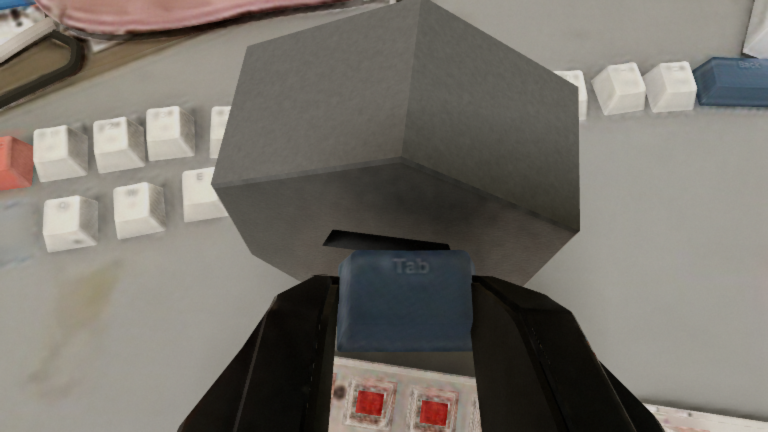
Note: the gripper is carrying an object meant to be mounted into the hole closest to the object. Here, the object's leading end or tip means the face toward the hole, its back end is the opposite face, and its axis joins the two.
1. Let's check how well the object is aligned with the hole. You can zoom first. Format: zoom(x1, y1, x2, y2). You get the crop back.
zoom(270, 60, 620, 410)
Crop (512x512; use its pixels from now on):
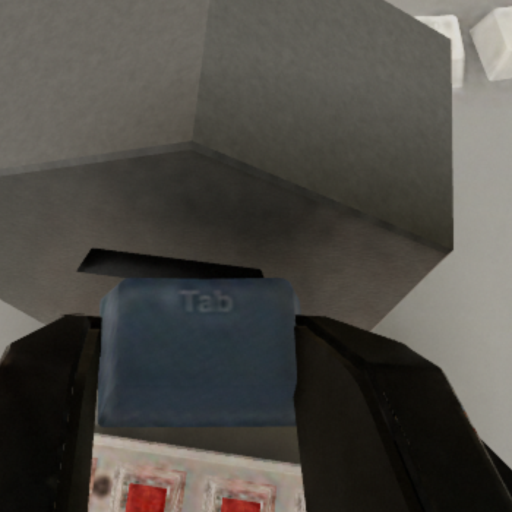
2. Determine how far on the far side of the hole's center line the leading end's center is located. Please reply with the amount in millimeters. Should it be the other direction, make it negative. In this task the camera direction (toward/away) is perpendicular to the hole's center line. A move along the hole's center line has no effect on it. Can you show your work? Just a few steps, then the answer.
Leading end at (202, 284), hole at (174, 271)
Gap along the axis ≈ 4.4 mm
Pushed straight in, it lands at (206, 253)
Its miss has a component of 21.7 px toward the camera
Scale that way ≈ 2.43 px/mm
Offset = 21.7 / 2.43 = 8.9 mm
Final answer: -8.9
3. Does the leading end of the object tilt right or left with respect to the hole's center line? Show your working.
Leading end at (202, 284)
10 mm back along its center line: (205, 356)
If it were straight, that would be at (194, 356)
The difference has a component of 10.4 px right
At about 7.71 px/mm, that's 10.4 / 7.71 = 1.3 mm
Its back end leans asin(1.3 / 10) = 7° that way, so its leading end points left
Final answer: Left
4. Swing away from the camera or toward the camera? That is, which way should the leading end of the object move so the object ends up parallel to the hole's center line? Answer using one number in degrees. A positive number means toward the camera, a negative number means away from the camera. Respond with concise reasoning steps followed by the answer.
If it were straight, the object would be seen about 71° from end-on
It's seen about 68° from end-on
Its back end leans 71 - 68 = 3° toward the camera, so its leading end points away from the camera
Final answer: 3
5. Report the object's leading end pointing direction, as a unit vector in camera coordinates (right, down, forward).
[-0.01, -0.90, 0.43]
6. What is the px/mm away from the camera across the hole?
2.3
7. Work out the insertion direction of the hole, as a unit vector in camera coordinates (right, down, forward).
[0.12, -0.92, 0.38]
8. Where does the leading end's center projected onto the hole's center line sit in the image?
(171, 300)
